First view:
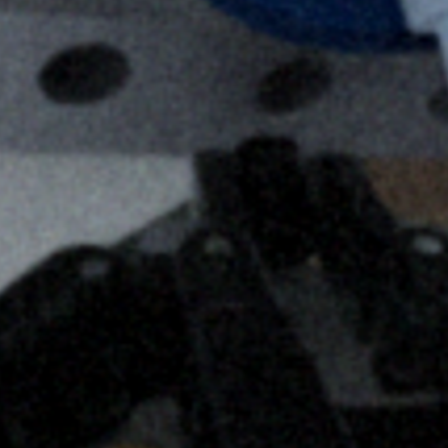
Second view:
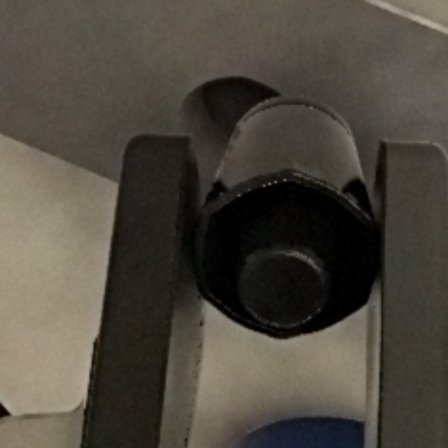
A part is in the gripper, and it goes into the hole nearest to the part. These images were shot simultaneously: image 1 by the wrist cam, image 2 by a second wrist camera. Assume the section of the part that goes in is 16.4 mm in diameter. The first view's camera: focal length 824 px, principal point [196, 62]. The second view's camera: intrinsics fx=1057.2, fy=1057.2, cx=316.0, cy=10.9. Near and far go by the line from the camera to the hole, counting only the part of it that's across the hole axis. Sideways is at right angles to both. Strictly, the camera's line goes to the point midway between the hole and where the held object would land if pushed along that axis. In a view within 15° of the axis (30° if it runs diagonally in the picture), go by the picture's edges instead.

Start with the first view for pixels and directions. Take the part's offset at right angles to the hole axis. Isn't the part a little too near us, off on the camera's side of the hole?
No

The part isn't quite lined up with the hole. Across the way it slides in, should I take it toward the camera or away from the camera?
toward

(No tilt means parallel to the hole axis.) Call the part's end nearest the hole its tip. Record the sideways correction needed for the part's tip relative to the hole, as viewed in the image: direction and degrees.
Left, 13°

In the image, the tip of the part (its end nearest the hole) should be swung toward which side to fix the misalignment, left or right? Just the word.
left

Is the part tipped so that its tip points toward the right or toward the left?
Its tip points toward the right.

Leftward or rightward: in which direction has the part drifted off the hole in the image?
Leftward
